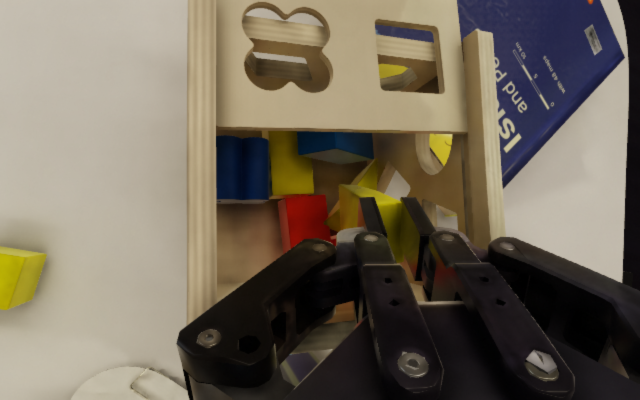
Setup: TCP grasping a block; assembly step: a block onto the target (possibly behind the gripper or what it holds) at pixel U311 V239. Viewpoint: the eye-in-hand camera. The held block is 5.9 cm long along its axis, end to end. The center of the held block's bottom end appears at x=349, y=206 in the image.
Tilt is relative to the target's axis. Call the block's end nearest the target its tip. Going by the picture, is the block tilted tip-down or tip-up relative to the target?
tip-up

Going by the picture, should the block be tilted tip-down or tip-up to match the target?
tip-down

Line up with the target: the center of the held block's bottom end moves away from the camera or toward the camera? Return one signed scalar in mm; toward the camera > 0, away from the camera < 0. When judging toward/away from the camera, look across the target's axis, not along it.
18.5

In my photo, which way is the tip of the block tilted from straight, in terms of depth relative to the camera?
Away from the camera

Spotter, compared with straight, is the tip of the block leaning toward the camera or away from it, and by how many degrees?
Away from the camera, 4°
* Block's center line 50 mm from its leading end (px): x=382, y=228
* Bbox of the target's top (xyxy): [285, 193, 336, 287]
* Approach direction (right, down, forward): [-0.30, 0.09, 0.95]
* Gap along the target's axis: 27.3 mm
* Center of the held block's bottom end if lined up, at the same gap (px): x=323, y=240
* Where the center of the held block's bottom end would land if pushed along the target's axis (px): x=334, y=209
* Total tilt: 17 degrees
